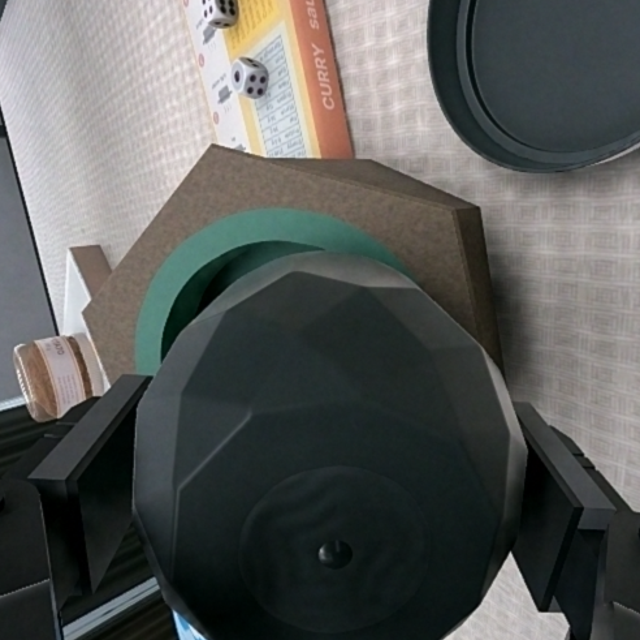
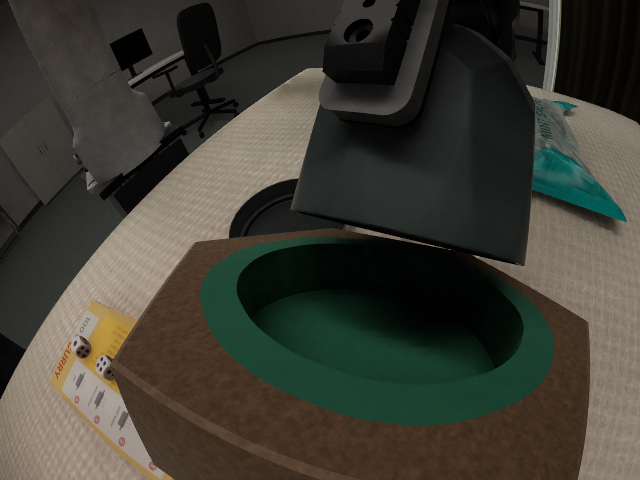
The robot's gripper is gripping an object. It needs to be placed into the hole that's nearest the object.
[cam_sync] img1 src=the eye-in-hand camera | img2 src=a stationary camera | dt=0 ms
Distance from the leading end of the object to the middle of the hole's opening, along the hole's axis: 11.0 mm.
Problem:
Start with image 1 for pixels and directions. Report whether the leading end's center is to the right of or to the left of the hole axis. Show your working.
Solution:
Leading end at (325, 390), hole at (283, 376)
Gap along the axis ≈ 11.0 mm
Pushed straight in, it lands at (333, 378)
Its miss has a component of 50.5 px to the right
Scale that way ≈ 3.3 px/mm
Offset = 50.5 / 3.3 = 15.3 mm
Answer: right
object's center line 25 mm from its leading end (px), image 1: (328, 429)
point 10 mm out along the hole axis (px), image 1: (272, 387)
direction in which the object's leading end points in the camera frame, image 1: [-0.06, -0.25, 0.97]
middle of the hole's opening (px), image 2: (385, 285)
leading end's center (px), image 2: (407, 237)
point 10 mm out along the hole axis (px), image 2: (391, 250)
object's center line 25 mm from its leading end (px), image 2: (423, 161)
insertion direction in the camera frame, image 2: [-0.10, 0.96, 0.26]
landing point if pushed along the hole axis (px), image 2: (401, 270)
